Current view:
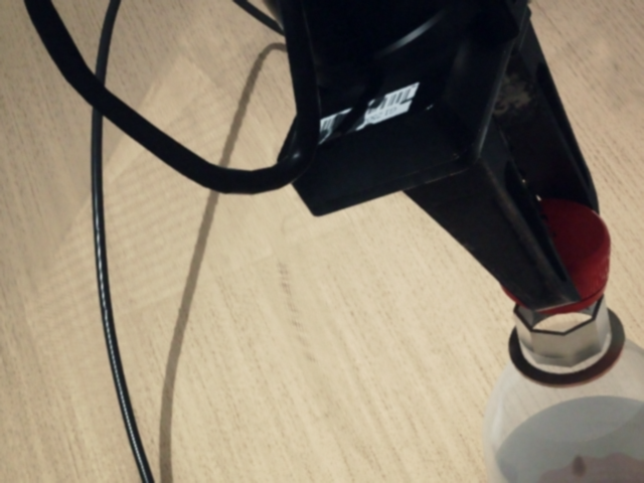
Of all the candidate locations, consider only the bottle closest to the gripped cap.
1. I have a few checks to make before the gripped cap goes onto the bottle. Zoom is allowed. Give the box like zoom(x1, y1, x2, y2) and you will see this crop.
zoom(450, 200, 620, 370)
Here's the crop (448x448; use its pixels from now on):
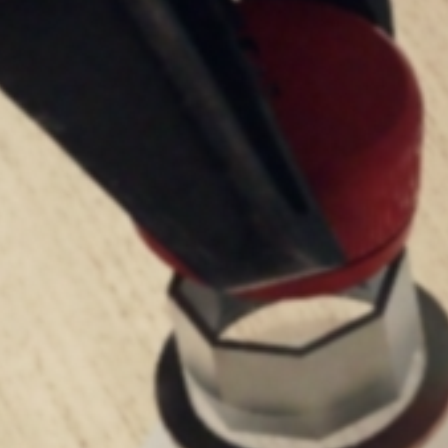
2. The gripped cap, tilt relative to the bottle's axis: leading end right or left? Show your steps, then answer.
Leading end at (269, 197)
10 mm back along its center line: (276, 129)
If it were straight, that would be at (256, 131)
The difference has a component of 20.1 px right
At about 9.63 px/mm, that's 20.1 / 9.63 = 2.1 mm
Its rear end leans asin(2.1 / 10) = 12° that way, so its leading end points left
Final answer: Left
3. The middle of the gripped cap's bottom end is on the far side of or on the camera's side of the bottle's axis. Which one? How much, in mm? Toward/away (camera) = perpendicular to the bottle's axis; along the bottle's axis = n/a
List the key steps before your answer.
Leading end at (269, 197), bottle at (285, 269)
Gap along the axis ≈ 5.1 mm
Pushed straight on, it lands at (276, 230)
Its miss has a component of 39.8 px away from the camera
Scale that way ≈ 6.74 px/mm
Offset = 39.8 / 6.74 = 5.9 mm
Final answer: 5.9 mm to the far side
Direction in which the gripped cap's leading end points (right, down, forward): [0.02, 0.73, 0.69]
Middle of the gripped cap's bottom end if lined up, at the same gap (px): (279, 236)
